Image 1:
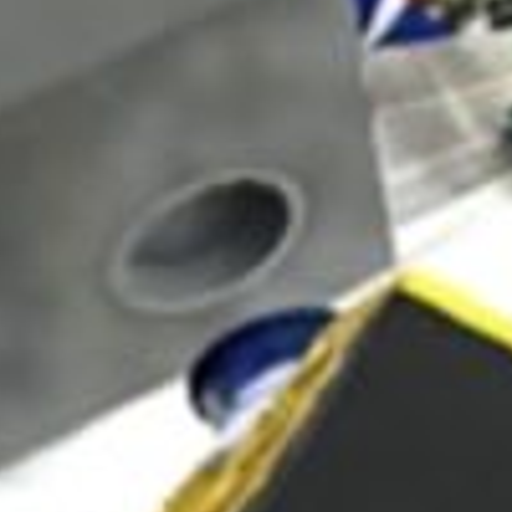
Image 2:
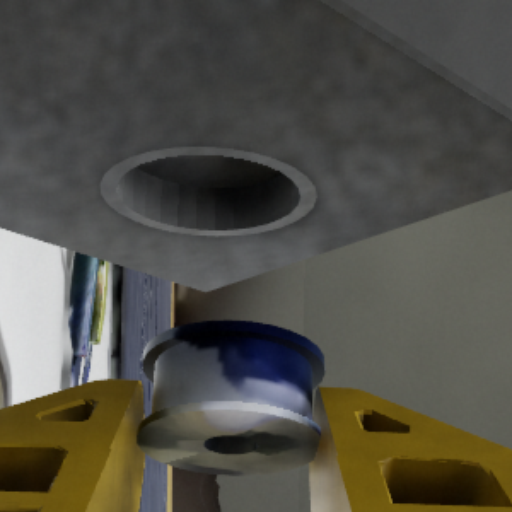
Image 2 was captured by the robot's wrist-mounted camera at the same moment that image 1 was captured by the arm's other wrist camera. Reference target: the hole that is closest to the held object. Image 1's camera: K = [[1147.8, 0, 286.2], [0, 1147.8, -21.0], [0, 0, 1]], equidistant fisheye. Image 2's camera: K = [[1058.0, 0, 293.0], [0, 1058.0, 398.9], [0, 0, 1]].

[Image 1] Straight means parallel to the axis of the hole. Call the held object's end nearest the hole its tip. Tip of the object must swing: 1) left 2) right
1
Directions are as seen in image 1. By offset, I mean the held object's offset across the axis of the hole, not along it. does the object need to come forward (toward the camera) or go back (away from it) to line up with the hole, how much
back, 6.0 mm
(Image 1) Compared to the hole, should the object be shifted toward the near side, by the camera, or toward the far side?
Toward the far side, 6.0 mm.
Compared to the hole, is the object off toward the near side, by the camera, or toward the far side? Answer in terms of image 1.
Toward the near side, 6.0 mm.
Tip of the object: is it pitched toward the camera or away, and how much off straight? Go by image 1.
Away, 7°
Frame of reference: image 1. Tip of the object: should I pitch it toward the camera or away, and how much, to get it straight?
Toward, 7°
